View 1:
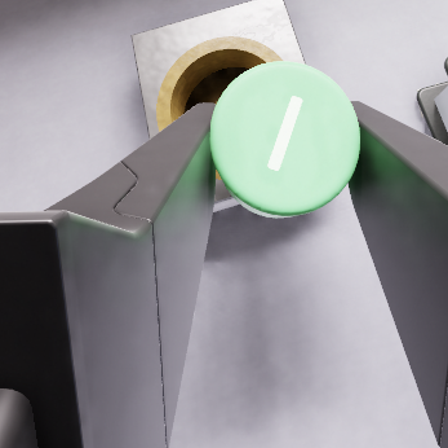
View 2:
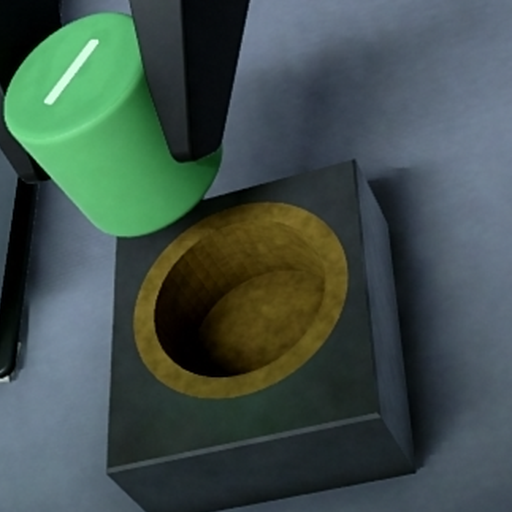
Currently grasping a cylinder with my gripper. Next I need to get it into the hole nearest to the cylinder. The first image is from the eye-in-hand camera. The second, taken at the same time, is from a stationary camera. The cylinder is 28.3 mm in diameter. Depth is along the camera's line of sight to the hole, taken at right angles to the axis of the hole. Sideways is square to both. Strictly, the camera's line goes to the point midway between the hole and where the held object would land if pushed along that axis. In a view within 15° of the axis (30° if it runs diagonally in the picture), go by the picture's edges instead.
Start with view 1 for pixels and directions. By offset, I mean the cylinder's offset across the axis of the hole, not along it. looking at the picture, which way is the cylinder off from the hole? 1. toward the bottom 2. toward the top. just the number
1

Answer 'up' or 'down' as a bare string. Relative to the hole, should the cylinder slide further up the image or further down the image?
up

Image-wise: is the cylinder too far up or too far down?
Too far down

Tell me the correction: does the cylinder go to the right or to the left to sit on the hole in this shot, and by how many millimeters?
To the left, 14.3 millimeters

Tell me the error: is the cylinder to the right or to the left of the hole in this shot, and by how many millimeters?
To the right, 14.3 millimeters

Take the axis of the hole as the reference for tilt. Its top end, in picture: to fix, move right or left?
left

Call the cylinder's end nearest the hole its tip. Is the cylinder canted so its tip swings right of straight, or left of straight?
Left
